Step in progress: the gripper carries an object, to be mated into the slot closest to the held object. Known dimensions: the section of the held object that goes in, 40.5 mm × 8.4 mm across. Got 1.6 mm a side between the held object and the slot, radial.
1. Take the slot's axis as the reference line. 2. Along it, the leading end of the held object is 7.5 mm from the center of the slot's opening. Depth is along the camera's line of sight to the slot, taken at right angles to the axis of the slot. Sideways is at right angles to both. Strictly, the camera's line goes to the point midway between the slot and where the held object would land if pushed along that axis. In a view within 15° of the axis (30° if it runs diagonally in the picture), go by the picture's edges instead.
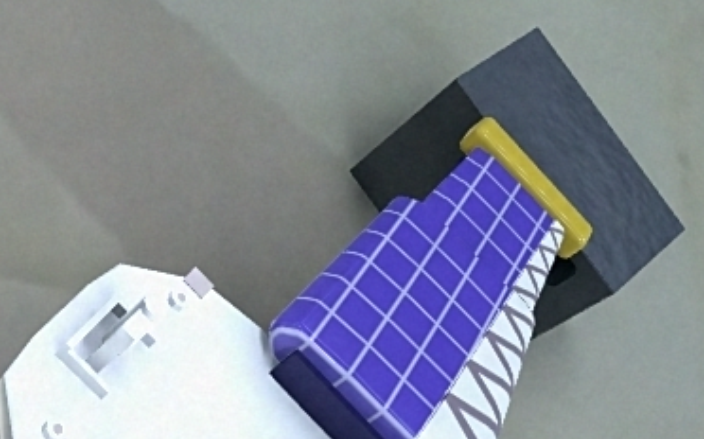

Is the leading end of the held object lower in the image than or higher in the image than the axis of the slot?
higher
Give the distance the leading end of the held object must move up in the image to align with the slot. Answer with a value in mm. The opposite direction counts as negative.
-5.0
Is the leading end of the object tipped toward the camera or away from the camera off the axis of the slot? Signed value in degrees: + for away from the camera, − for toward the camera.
12
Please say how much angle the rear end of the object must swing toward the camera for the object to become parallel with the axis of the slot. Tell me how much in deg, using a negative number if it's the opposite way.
-12
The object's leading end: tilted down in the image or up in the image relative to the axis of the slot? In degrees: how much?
10° up
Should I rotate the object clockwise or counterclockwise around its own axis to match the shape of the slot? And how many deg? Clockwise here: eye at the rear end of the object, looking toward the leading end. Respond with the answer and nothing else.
1° clockwise
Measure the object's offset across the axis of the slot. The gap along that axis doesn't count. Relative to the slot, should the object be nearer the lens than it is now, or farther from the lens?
Farther
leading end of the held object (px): (531, 179)
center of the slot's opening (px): (517, 215)
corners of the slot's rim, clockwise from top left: (455, 159), (482, 139), (579, 272), (550, 289)
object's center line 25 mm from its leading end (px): (504, 222)
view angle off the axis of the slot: 40°
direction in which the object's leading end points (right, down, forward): [0.43, -0.53, 0.73]
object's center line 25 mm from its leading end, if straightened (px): (478, 220)
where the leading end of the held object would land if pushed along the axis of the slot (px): (546, 168)
